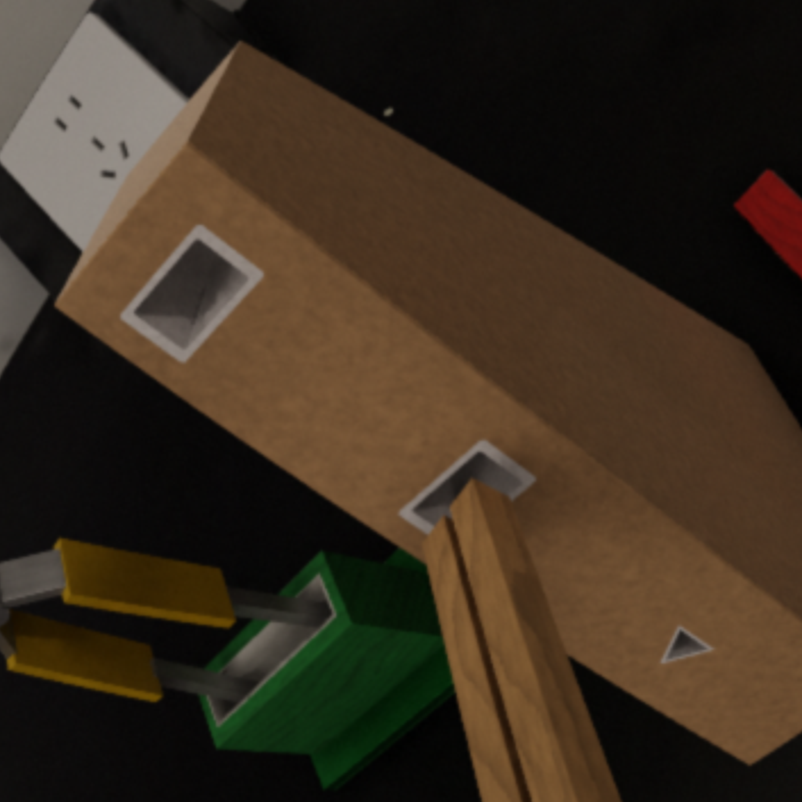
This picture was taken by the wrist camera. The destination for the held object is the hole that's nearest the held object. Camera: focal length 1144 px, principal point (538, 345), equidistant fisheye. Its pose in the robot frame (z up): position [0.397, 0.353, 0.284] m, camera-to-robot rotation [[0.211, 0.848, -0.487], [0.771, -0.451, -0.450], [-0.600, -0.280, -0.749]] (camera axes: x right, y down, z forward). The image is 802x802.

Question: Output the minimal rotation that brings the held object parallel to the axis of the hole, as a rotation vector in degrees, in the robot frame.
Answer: [4, 1, -9]
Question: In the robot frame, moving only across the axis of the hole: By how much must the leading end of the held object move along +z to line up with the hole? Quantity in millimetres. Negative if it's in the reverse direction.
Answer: -1.6
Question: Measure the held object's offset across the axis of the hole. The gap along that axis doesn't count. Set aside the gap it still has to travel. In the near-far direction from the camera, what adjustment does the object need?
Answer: Move it farther from the camera.
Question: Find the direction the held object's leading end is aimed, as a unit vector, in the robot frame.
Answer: [-0.82, -0.38, -0.43]
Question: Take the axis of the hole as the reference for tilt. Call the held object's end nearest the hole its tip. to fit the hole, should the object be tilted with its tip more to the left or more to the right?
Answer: right
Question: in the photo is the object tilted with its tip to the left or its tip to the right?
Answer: left
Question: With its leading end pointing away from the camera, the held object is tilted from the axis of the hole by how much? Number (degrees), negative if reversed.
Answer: 7
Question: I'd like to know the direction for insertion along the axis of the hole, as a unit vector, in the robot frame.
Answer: [-0.87, -0.22, -0.44]
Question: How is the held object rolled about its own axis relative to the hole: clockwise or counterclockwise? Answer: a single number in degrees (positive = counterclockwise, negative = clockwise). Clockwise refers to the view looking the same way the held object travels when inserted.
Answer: 7
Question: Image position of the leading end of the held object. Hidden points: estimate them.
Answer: (465, 520)
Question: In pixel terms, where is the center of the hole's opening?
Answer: (466, 496)
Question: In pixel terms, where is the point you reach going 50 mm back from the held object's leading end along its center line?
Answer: (537, 762)
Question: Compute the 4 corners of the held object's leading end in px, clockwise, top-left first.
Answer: (471, 476), (511, 497), (459, 562), (420, 543)
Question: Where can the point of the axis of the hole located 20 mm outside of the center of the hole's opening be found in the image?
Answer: (472, 586)
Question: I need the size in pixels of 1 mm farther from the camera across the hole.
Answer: 5.1
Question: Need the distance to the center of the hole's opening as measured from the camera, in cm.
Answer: 17.4 cm
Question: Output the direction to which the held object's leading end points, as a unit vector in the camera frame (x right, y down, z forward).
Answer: [-0.21, -0.41, 0.89]
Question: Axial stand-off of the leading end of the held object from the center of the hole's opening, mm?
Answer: 8.2 mm
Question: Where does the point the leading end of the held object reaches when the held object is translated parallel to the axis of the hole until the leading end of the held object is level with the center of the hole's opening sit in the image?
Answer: (463, 485)
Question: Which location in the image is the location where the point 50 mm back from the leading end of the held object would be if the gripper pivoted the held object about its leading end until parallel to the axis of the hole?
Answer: (483, 801)
